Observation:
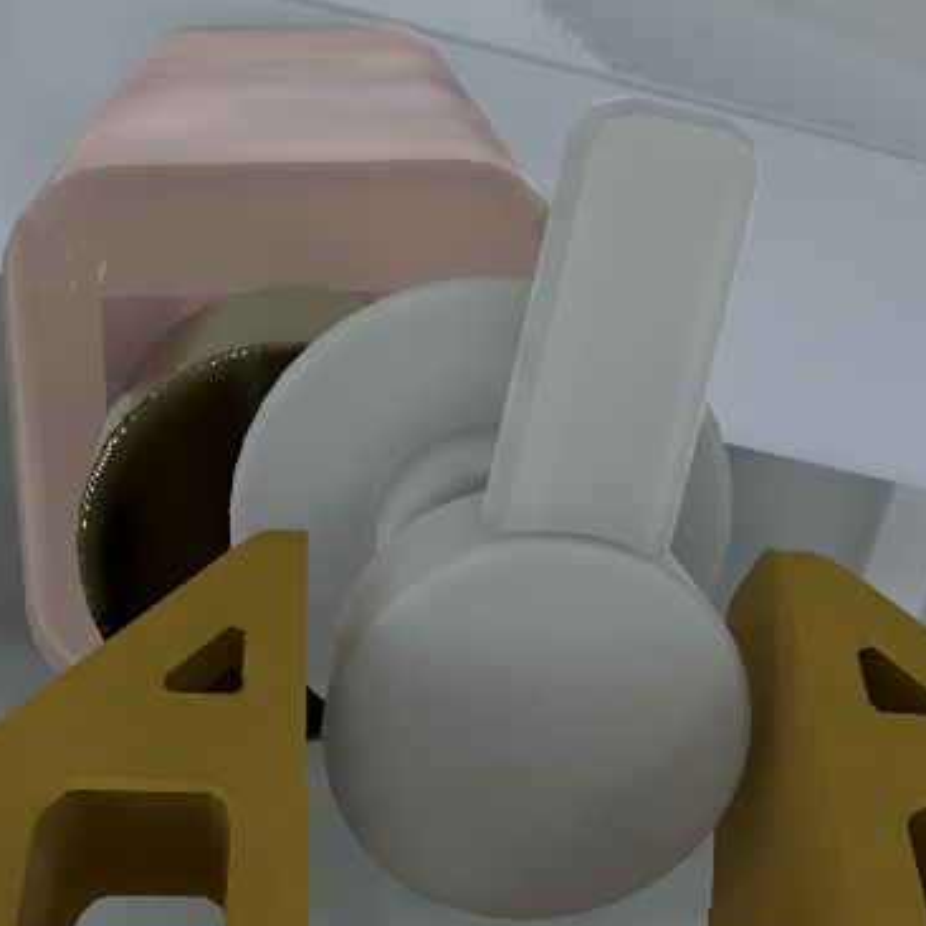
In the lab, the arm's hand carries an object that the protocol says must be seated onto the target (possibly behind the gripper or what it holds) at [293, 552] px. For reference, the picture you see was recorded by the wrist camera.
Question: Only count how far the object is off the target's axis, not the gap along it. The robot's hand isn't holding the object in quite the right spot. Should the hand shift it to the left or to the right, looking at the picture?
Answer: It should shift it to the left.
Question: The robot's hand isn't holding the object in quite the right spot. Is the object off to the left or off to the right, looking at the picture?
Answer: It's off to the right.
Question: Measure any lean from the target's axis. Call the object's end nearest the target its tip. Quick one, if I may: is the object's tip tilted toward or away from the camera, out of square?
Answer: Toward
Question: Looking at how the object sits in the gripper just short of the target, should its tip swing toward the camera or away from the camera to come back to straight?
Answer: Its tip should swing 1.7° away from the camera.
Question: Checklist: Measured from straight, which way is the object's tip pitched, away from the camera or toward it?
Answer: The tip is pitched 1.7° toward the camera.
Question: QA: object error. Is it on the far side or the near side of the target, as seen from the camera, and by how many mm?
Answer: Near side, 8.2 mm
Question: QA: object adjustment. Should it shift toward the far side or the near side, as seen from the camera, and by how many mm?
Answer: Far side, 8.2 mm
